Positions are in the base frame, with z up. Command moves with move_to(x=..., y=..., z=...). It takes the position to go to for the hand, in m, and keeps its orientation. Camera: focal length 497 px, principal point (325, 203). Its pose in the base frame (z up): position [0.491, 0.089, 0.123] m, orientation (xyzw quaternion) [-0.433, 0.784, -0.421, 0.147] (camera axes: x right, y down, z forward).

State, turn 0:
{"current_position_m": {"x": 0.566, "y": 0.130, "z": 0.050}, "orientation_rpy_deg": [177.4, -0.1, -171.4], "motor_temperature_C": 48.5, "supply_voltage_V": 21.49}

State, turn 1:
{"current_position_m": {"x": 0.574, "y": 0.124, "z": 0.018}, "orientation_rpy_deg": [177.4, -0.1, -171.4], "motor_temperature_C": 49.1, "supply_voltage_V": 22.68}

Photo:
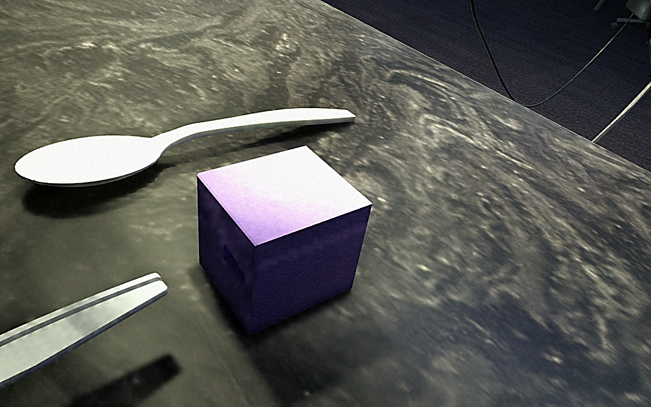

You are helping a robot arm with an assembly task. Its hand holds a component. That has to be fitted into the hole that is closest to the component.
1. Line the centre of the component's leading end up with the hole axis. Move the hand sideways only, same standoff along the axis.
move_to(x=0.569, y=0.124, z=0.020)

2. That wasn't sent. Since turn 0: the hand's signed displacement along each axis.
{"x": 0.008, "y": -0.006, "z": -0.032}

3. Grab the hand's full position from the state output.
{"x": 0.574, "y": 0.124, "z": 0.018}
